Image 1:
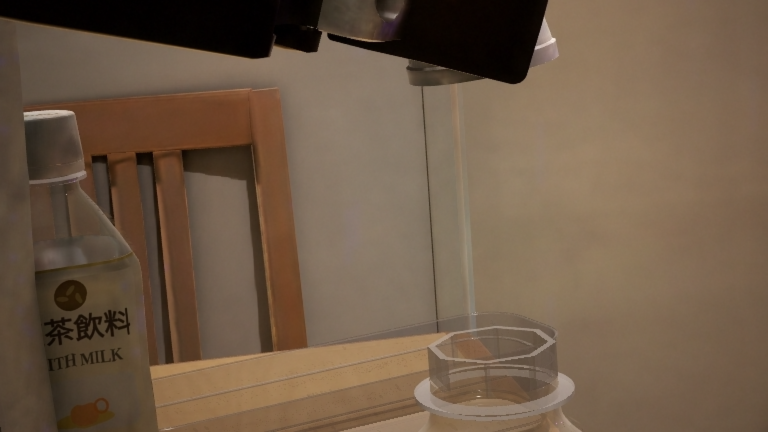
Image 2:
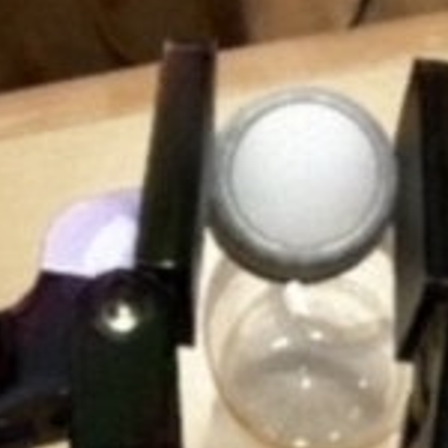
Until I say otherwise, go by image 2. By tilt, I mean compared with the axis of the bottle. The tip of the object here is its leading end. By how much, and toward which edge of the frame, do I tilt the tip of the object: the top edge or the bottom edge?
8° toward the bottom edge

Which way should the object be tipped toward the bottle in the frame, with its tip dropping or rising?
dropping

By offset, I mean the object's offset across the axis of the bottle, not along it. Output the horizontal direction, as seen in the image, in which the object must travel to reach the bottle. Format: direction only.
right

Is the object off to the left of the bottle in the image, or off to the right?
It's off to the left.

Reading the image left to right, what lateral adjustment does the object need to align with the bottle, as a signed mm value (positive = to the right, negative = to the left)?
+11 mm

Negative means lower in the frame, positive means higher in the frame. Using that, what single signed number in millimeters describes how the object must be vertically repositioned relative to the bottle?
-2 mm

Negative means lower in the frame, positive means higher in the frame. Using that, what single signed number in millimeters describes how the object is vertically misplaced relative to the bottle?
+2 mm
